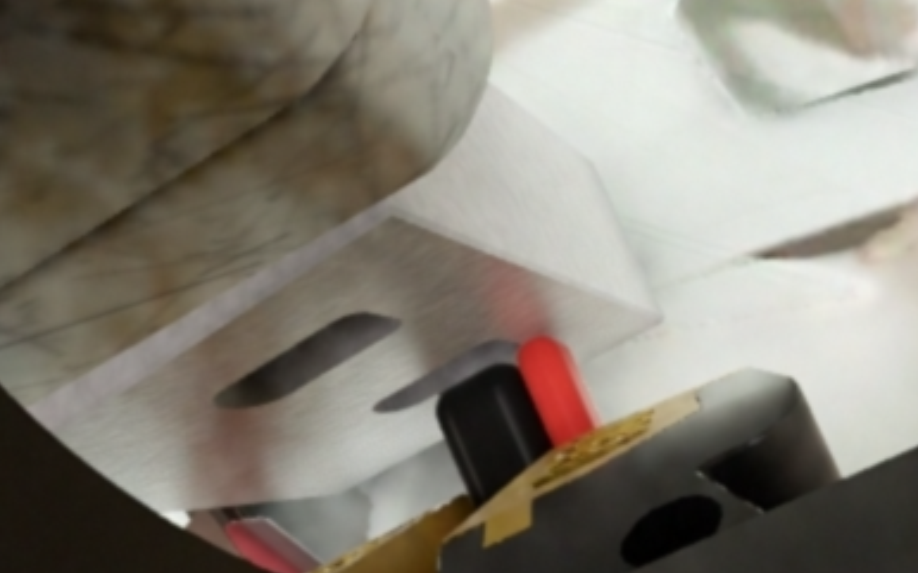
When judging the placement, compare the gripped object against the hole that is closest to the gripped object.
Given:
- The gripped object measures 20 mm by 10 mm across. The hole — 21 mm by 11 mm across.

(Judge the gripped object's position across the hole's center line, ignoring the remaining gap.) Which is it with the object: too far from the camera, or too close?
Too far from the camera, 3.6 mm.

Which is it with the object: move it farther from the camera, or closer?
Move it closer to the camera, 3.6 mm.

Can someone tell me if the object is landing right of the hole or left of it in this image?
It's landing right of it.
